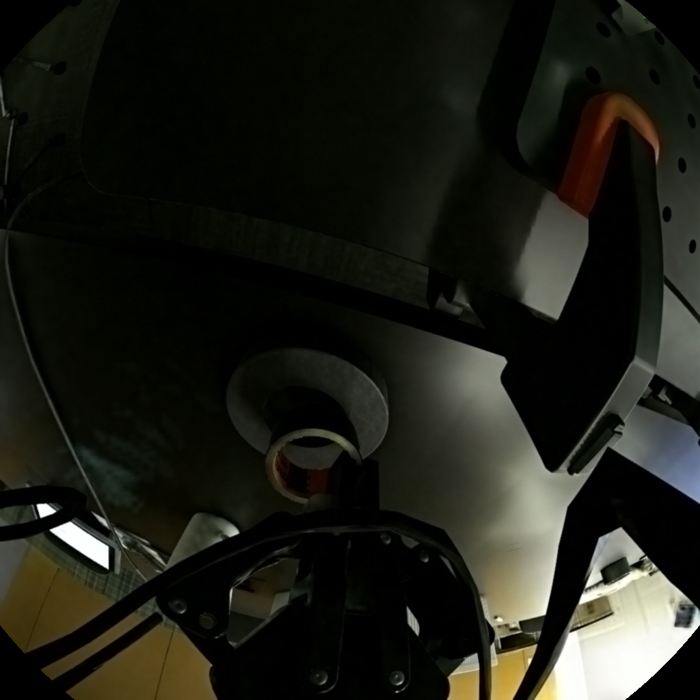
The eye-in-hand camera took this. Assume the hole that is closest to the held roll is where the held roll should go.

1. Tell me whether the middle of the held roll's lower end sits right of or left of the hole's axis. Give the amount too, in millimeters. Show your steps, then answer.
Leading end at (314, 442), hole at (304, 420)
Gap along the axis ≈ 9.3 mm
Pushed straight in, it lands at (316, 430)
Its miss has a component of 14.4 px right
Scale that way ≈ 1.78 px/mm
Offset = 14.4 / 1.78 = 8.1 mm
Final answer: right, 8.1 mm
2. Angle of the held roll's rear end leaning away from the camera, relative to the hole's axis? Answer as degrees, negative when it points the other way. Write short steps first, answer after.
If it were straight, the held roll would be seen about 50° from end-on
It's seen about 31° from end-on
Its rear end leans 50 - 31 = 19° towards the camera, so its leading end points away from the camera
Final answer: -19
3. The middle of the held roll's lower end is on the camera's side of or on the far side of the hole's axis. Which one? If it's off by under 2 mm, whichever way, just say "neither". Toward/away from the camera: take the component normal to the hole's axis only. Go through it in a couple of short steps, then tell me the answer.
Leading end at (314, 442), hole at (304, 420)
Gap along the axis ≈ 9.3 mm
Pushed straight in, it lands at (316, 430)
Its miss has a component of 6.9 px away from the camera
Scale that way ≈ 1.21 px/mm
Offset = 6.9 / 1.21 = 5.7 mm
Final answer: far side
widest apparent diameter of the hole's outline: 86 px
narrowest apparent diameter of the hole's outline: 59 px
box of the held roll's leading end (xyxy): [271, 403, 357, 475]
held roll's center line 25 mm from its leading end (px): (312, 468)
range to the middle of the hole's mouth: 17.2 cm
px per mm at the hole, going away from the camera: 1.2
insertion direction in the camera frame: [0.06, -0.52, 0.85]
